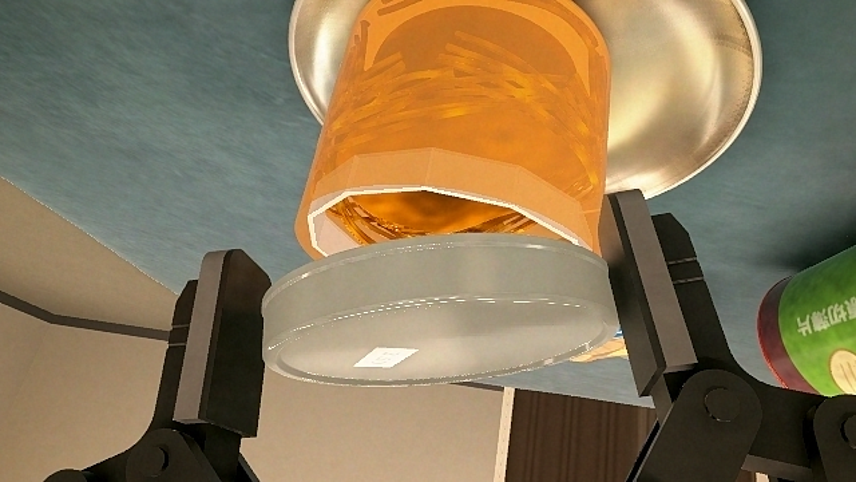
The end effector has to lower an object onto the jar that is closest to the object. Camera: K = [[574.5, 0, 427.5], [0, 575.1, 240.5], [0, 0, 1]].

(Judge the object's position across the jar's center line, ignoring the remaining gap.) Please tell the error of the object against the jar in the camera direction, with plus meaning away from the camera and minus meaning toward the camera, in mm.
-8 mm
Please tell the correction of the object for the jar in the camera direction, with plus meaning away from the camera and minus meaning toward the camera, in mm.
+8 mm
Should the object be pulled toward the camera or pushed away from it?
pushed
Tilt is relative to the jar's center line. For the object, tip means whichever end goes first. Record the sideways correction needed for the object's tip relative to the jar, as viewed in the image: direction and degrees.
Right, 15°
